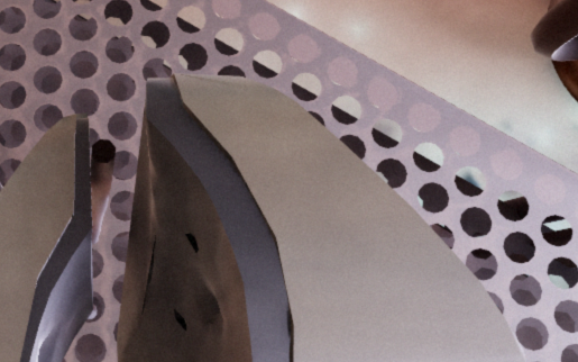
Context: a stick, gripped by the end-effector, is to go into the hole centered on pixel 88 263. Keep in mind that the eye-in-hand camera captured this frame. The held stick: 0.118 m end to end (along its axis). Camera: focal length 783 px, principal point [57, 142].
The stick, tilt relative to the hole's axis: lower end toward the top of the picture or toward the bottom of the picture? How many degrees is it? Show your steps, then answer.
Lower end at [92, 238]
50 mm back along its center line: [95, 217]
If it were straight, that would be at [93, 210]
The difference has a component of 7.2 px toward the bottom of the picture
At about 5.16 px/mm, that's 7.2 / 5.16 = 1.4 mm
Its top leans asin(1.4 / 50) = 2° that way, so its lower end points toward the top of the picture
Answer: 2° up
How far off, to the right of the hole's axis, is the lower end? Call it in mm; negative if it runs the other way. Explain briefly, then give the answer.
Lower end at [92, 238], hole at [88, 263]
Gap along the axis ≈ 4.3 mm
Pushed straight in, it lands at [92, 239]
Its miss has a component of 4.0 px right
Scale that way ≈ 3.85 px/mm
Offset = 4.0 / 3.85 = 1.0 mm
Answer: 1.0
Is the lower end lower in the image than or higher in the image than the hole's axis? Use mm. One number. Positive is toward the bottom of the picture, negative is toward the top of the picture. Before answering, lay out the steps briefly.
Lower end at [92, 238], hole at [88, 263]
Gap along the axis ≈ 4.3 mm
Pushed straight in, it lands at [92, 239]
Its miss has a component of 24.1 px toward the top of the picture
Scale that way ≈ 3.88 px/mm
Offset = 24.1 / 3.88 = 6.2 mm
Answer: -6.2
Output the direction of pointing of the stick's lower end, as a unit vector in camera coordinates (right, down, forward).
[0.03, 0.20, 0.98]
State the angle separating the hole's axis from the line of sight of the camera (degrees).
4
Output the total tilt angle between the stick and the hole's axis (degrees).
2
